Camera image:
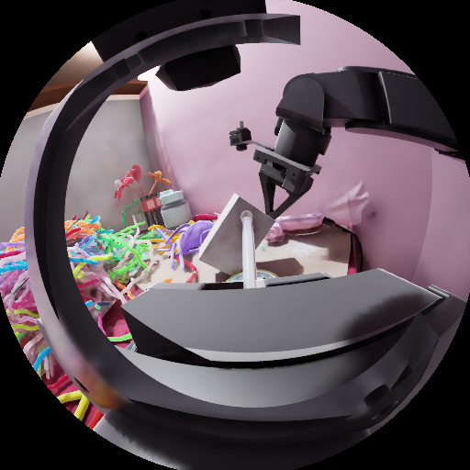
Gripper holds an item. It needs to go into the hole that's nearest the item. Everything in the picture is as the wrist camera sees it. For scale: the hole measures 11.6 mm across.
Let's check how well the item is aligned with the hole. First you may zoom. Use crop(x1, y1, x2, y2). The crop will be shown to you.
crop(200, 190, 300, 290)
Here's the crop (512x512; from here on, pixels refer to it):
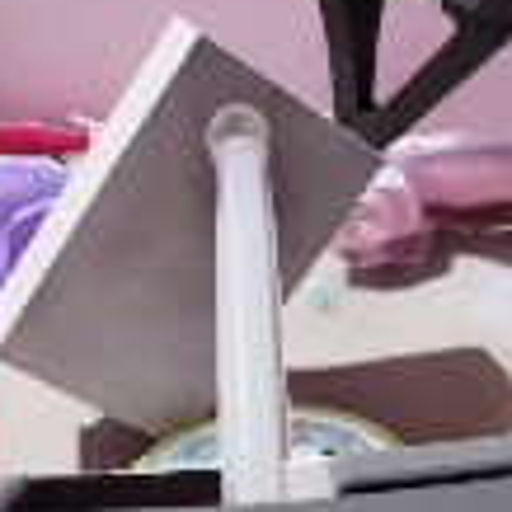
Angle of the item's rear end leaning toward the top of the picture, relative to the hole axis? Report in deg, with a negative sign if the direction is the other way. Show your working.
Leading end at (241, 156)
50 mm back along its center line: (252, 373)
If it were straight, that would be at (321, 251)
The difference has a component of 134.4 px toward the bottom of the picture
At about 6.33 px/mm, that's 134.4 / 6.33 = 21.2 mm
Its rear end leans asin(21.2 / 50) = 25° that way, so its leading end points toward the top of the picture
Answer: -25
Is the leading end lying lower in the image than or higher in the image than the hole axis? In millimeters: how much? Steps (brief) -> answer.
Leading end at (241, 156), hole at (237, 133)
Gap along the axis ≈ 2.7 mm
Pushed straight in, it lands at (238, 152)
Its miss has a component of 19.4 px toward the bottom of the picture
Scale that way ≈ 5.04 px/mm
Offset = 19.4 / 5.04 = 3.8 mm
Answer: 3.8 mm lower
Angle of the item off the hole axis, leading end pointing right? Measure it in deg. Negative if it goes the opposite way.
9
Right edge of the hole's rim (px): (267, 132)
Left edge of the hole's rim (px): (207, 134)
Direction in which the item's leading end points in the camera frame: [0.02, -0.71, 0.70]
